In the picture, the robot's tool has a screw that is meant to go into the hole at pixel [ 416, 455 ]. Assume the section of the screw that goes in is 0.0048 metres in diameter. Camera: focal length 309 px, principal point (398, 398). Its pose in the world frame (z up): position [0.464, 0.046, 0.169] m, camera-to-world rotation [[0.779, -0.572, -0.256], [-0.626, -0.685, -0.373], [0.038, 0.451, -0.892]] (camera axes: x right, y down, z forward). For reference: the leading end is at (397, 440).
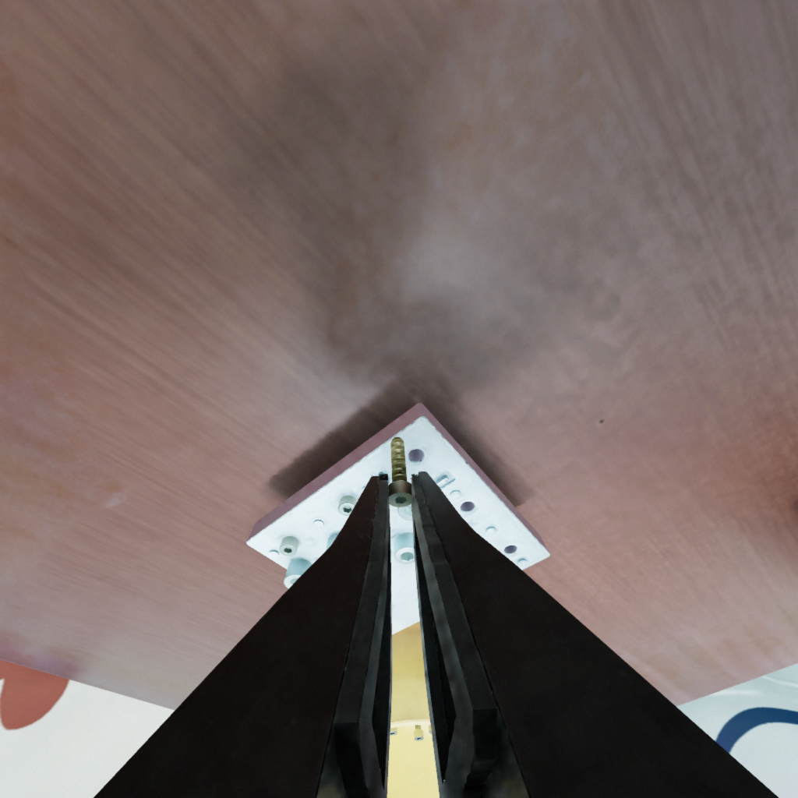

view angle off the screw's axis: 48°
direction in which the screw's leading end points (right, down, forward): [-0.05, -0.64, 0.77]
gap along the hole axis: 11.3 mm
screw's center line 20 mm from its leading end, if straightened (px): (399, 477)
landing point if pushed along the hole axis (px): (396, 424)

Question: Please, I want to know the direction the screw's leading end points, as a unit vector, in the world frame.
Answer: [0.13, 0.18, -0.97]

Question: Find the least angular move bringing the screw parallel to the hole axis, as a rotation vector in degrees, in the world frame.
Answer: [-11, 8, 0]

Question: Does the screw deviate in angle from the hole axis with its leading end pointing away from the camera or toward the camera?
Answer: toward

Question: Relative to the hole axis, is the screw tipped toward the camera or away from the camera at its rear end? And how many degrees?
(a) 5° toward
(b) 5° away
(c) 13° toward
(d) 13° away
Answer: d

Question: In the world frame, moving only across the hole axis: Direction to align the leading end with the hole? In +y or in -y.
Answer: -y

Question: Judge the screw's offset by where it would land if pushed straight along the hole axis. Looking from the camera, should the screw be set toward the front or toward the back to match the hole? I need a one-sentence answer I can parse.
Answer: It should be set toward the back.
